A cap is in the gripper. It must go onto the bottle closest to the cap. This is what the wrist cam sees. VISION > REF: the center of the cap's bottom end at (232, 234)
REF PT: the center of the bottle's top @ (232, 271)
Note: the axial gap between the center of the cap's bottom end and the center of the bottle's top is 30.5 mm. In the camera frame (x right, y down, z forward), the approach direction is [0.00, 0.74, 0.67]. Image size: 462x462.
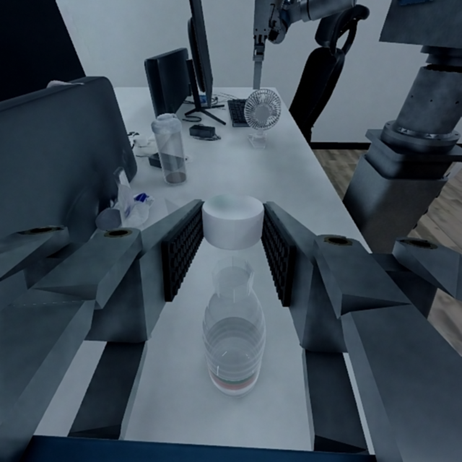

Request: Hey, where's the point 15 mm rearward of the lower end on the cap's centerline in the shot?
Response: (233, 211)

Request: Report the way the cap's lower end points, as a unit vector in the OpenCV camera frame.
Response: [-0.02, 0.86, 0.52]

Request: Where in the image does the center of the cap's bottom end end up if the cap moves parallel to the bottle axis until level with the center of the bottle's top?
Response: (232, 268)

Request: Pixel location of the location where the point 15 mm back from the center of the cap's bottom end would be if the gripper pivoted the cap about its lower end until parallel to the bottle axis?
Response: (232, 214)

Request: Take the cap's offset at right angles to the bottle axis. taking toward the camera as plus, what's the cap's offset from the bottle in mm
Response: -3 mm

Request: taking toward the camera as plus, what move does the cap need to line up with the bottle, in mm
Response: +3 mm

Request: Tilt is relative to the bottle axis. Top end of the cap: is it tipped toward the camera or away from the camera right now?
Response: away

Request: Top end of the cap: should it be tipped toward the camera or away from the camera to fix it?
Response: toward

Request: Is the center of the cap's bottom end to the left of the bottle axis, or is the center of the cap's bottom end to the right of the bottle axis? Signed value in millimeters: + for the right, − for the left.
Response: 0
